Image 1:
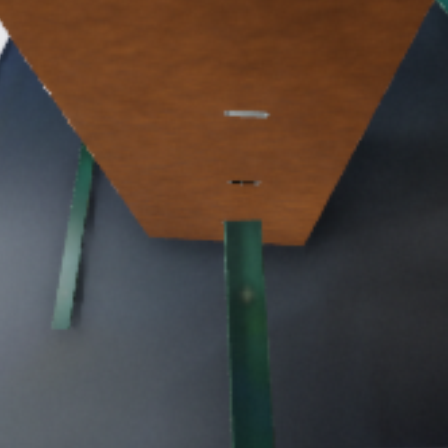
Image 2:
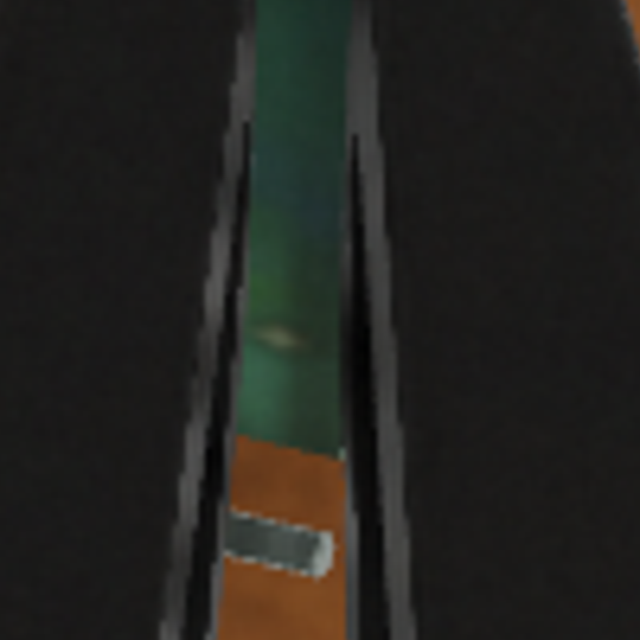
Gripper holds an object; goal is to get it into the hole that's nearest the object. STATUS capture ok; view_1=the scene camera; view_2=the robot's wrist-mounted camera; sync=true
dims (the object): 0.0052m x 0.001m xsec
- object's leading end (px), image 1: (242, 220)
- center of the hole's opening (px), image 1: (246, 114)
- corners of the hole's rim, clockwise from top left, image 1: (227, 110), (266, 112), (265, 117), (227, 115)
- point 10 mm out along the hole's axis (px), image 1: (243, 178)
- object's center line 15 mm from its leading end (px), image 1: (248, 340)
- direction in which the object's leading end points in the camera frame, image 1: [-0.04, -0.94, 0.34]
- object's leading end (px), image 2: (282, 433)
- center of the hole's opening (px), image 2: (253, 539)
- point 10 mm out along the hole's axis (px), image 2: (273, 474)
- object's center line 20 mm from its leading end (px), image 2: (291, 196)
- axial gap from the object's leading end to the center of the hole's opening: 16.1 mm
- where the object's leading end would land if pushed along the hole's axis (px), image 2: (250, 540)
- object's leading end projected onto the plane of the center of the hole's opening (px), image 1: (247, 113)
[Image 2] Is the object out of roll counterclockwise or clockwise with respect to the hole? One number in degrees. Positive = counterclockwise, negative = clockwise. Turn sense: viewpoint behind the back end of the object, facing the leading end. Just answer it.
-3
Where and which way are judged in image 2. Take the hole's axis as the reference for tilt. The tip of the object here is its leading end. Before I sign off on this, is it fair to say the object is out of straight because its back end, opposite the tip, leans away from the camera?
Yes
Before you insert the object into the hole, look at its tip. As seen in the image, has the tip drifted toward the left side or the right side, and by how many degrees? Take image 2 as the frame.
The right side, 6 degrees
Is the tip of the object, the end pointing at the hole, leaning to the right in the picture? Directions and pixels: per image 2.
Yes
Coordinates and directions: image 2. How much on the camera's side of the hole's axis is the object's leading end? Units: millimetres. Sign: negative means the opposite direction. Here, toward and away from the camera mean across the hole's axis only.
0.1
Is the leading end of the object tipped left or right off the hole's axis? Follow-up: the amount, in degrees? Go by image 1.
5° left
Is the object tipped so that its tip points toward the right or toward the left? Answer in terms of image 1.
Its tip points toward the left.
